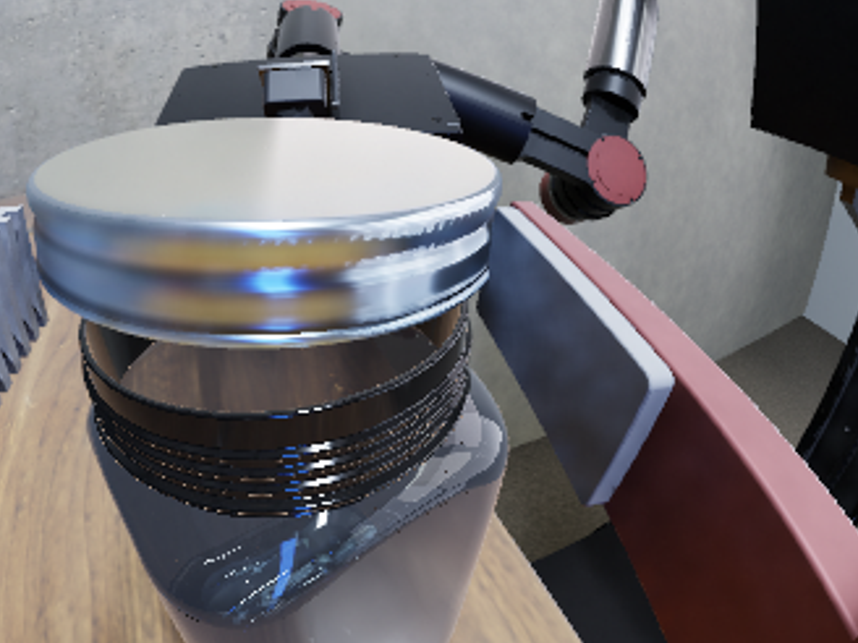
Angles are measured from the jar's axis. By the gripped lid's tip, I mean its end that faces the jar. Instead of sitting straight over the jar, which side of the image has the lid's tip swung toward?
Left
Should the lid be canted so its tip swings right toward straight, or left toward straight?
Right
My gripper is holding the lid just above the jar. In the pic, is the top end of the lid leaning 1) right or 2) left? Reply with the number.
1
